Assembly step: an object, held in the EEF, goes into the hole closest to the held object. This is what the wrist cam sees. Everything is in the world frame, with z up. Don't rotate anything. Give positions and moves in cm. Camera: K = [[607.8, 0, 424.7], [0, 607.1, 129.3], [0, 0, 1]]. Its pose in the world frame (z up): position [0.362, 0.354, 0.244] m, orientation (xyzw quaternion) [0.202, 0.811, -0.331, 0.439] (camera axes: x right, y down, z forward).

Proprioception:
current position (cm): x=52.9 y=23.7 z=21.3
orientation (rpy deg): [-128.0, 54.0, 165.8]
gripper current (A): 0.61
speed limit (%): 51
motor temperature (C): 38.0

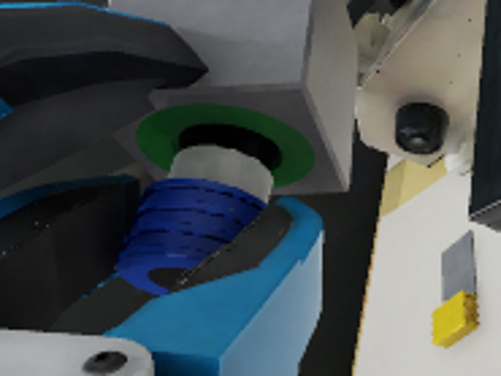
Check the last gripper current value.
0.61 A
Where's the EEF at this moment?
x=52.9 y=23.7 z=21.3
